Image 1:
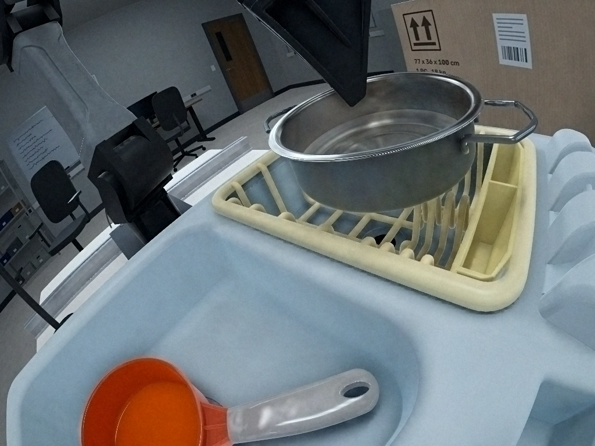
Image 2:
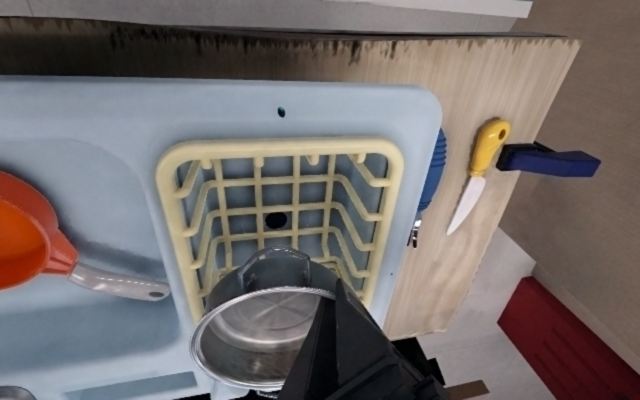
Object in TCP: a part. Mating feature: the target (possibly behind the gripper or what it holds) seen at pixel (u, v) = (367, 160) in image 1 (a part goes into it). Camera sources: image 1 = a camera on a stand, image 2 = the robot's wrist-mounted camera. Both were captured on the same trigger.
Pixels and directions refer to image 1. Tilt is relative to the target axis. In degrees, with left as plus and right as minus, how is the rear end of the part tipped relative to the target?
+2°
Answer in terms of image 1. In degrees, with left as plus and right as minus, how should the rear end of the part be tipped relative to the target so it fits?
-2°
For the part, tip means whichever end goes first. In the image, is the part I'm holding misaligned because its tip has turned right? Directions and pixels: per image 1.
Yes
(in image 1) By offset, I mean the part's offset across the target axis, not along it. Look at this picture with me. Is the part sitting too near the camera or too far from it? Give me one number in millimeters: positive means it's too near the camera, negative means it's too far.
+16 mm
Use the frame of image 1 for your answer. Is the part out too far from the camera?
No
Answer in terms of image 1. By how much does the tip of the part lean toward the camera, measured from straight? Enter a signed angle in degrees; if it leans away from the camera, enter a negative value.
-3°
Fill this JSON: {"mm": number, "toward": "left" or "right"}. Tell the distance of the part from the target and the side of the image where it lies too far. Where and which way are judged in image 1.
{"mm": 10, "toward": "right"}
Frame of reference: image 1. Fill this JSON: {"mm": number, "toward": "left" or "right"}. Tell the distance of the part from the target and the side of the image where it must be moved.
{"mm": 10, "toward": "left"}
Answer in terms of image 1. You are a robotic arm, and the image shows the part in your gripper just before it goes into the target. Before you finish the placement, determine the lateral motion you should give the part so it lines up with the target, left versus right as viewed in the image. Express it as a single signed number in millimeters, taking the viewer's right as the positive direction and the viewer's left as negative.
-10 mm
